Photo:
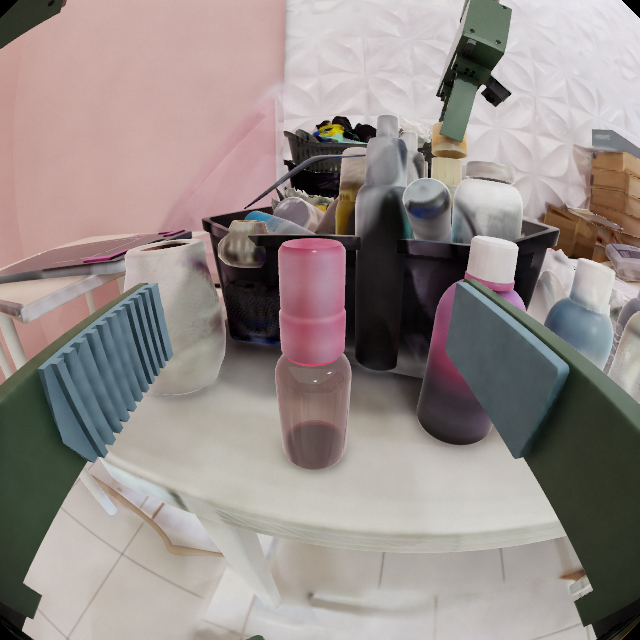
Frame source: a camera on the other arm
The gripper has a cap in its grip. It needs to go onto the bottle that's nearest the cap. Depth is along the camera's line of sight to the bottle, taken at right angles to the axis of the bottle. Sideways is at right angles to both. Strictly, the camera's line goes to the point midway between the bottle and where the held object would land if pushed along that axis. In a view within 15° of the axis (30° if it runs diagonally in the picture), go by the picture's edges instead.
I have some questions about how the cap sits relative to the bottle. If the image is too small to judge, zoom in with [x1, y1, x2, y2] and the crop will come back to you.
[390, 100, 490, 200]
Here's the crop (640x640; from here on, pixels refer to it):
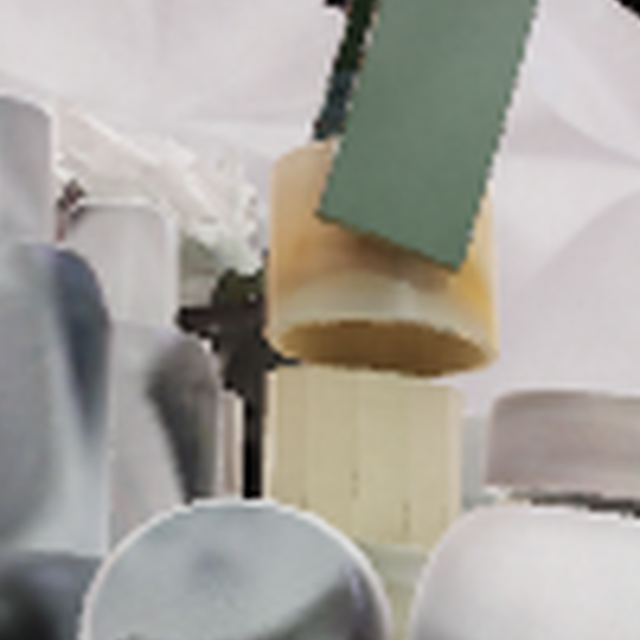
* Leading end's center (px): (382, 349)
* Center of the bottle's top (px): (365, 381)
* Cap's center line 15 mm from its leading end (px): (382, 266)
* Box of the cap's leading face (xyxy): [266, 316, 498, 379]
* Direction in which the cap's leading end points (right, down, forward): [-0.03, 0.95, 0.30]
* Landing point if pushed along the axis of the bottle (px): (382, 379)
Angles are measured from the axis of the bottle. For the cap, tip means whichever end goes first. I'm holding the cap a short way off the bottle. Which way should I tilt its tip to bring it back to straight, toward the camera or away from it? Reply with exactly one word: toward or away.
away
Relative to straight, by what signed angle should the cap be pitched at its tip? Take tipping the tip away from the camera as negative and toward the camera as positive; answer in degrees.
-7°
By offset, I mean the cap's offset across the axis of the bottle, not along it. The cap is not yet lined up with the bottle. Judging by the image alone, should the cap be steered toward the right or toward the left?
Toward the left
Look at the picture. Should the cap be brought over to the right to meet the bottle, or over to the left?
left
